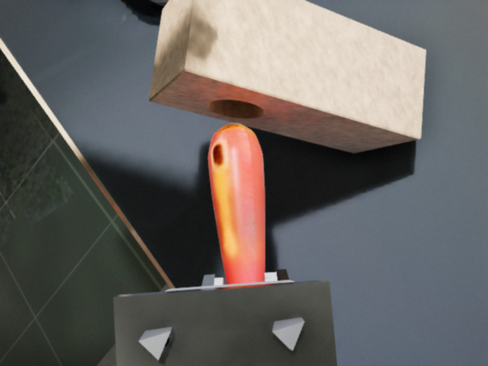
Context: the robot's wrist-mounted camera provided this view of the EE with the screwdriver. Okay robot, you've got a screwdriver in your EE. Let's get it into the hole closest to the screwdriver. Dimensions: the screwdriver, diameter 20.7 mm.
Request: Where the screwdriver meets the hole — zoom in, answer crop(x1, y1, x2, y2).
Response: crop(120, 70, 400, 350)
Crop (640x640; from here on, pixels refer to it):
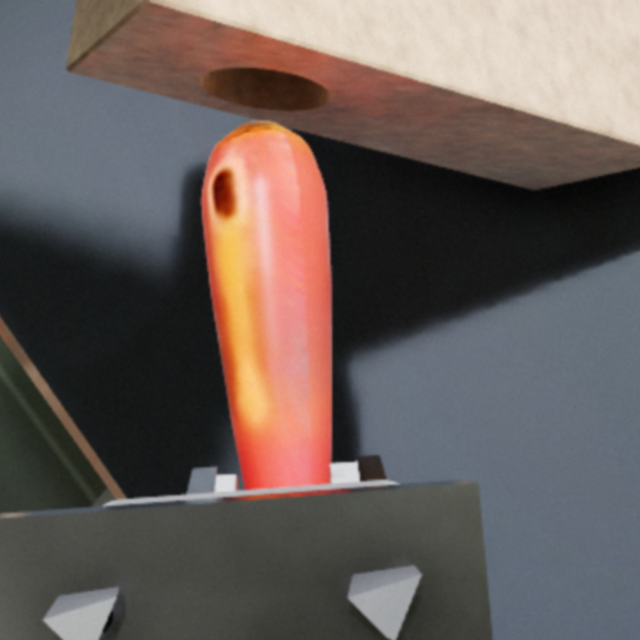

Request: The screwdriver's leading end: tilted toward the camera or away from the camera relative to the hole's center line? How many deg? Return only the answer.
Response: away, 8°

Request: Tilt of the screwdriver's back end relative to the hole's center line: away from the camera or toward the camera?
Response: toward

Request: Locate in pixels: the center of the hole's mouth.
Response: (265, 90)

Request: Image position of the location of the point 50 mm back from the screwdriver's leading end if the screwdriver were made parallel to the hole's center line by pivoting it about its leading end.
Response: (221, 428)

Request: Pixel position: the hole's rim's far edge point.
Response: (263, 109)

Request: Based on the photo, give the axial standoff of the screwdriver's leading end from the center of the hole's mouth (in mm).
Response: 6.7 mm

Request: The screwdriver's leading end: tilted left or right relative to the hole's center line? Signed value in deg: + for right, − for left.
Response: -11

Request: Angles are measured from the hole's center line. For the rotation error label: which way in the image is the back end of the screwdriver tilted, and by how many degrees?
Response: Right, 11°

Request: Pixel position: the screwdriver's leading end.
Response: (258, 129)

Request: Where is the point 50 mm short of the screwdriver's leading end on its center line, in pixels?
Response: (282, 426)

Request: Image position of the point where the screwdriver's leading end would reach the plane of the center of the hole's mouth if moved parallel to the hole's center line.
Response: (262, 91)

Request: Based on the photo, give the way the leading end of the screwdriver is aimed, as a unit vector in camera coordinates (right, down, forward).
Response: [-0.08, -0.96, 0.28]
